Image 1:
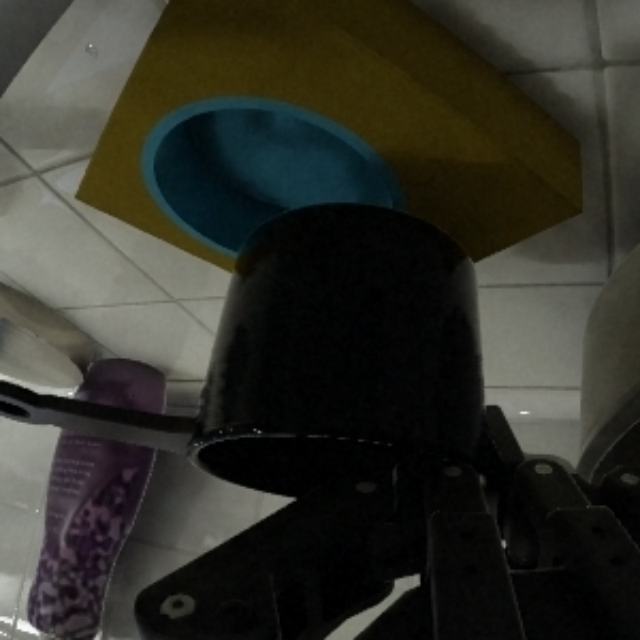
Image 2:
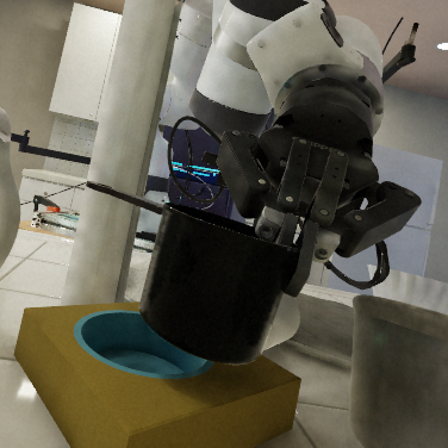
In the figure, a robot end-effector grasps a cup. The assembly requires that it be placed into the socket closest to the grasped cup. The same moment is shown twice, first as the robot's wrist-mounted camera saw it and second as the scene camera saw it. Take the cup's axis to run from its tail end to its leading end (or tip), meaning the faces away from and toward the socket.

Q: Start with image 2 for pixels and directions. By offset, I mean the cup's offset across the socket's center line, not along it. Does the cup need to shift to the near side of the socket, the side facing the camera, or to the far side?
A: far
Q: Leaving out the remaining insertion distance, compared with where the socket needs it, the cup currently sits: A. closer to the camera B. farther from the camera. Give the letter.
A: A
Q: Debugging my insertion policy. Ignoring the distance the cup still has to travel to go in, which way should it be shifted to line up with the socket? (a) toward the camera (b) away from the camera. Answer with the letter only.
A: b
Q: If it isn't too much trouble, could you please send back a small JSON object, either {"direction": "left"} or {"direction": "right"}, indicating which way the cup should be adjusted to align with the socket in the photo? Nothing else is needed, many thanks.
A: {"direction": "left"}
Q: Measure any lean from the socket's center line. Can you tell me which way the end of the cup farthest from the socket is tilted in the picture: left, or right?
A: Right
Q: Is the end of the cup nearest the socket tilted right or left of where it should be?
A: left
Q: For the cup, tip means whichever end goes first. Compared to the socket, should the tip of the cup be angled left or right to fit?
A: Right.
